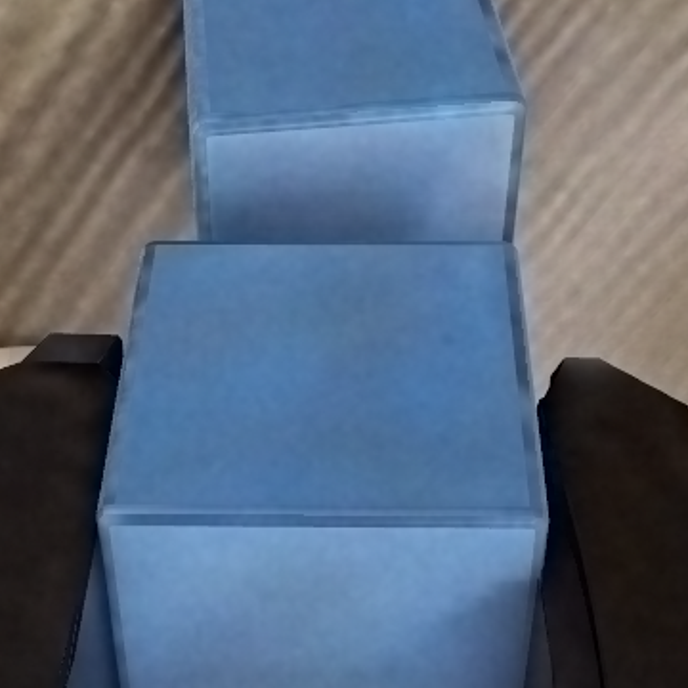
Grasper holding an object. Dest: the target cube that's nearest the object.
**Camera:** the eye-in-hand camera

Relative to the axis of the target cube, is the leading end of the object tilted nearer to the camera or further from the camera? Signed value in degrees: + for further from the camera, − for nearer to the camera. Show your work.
Leading end at (330, 369)
20 mm back along its center line: (325, 573)
If it were straight, that would be at (357, 574)
The difference has a component of 3.9 px nearer to the camera
At about 8.39 px/mm, that's 3.9 / 8.39 = 0.5 mm
Its rear end leans asin(0.5 / 20) = 1° that way, so its leading end points further from the camera
Answer: 1

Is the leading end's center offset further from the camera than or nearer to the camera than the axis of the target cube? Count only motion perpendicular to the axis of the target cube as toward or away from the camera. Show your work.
Leading end at (330, 369), target cube at (359, 247)
Gap along the axis ≈ 12.7 mm
Pushed straight on, it lands at (316, 264)
Its miss has a component of 10.2 px further from the camera
Scale that way ≈ 8.13 px/mm
Offset = 10.2 / 8.13 = 1.3 mm
Answer: Further

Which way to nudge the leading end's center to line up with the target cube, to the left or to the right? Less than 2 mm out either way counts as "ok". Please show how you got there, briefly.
Leading end at (330, 369), target cube at (359, 247)
Gap along the axis ≈ 12.7 mm
Pushed straight on, it lands at (316, 264)
Its miss has a component of 45.8 px to the left
Scale that way ≈ 11.15 px/mm
Offset = 45.8 / 11.15 = 4.1 mm
Answer: Right

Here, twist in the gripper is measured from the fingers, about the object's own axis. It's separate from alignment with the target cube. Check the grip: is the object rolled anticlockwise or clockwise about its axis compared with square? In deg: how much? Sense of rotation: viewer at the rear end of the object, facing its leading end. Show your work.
Across its leading end, its midline runs from (153, 367) to (507, 371)
Square in the fingers, that would run from (153, 366) to (507, 373)
So it's rolled about 1° anticlockwise
Answer: 1 degree anticlockwise

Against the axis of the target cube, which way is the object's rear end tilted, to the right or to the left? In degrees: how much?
7 degrees left

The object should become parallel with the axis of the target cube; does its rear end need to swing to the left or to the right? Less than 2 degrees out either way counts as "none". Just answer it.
Right

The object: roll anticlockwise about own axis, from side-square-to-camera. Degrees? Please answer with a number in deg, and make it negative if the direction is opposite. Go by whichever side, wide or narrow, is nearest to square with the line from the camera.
1

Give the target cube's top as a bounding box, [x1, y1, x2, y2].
[187, 100, 532, 378]

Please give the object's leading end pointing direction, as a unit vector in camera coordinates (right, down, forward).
[0.02, -0.57, 0.82]

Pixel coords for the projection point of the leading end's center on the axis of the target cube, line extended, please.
(377, 351)
